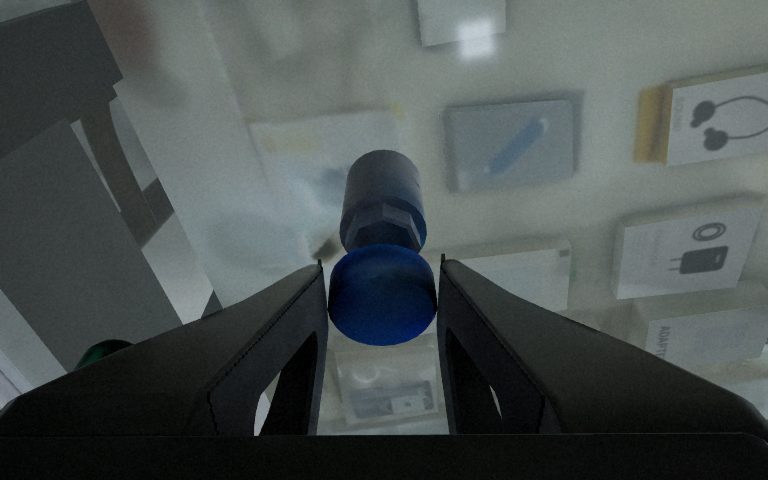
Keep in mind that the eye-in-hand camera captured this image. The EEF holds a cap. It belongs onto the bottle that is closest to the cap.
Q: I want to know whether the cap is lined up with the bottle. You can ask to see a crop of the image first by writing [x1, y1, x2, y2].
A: [290, 160, 470, 340]
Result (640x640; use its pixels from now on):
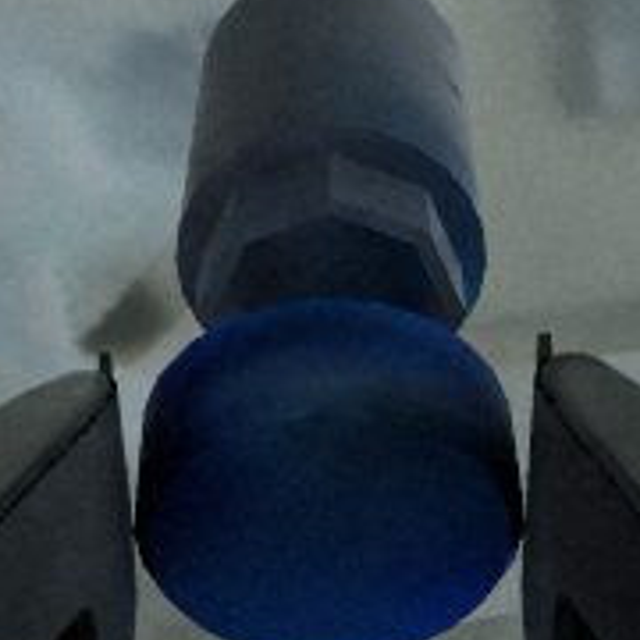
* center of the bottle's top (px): (330,313)
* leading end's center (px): (327,439)
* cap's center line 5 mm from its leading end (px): (328,492)
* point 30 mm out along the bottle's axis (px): (327,584)
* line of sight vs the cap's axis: 44.9°
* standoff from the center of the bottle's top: 0.0154 m
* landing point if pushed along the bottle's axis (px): (328,314)
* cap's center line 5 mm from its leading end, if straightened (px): (326,486)
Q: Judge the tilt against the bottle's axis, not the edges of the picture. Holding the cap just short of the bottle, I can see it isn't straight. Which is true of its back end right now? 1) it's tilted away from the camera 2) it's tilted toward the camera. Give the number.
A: 1
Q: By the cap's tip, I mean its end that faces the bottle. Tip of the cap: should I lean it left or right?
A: Right.
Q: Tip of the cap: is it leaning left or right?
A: Left.
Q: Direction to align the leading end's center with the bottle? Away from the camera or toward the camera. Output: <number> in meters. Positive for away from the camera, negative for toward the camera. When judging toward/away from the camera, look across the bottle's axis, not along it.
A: -0.0001
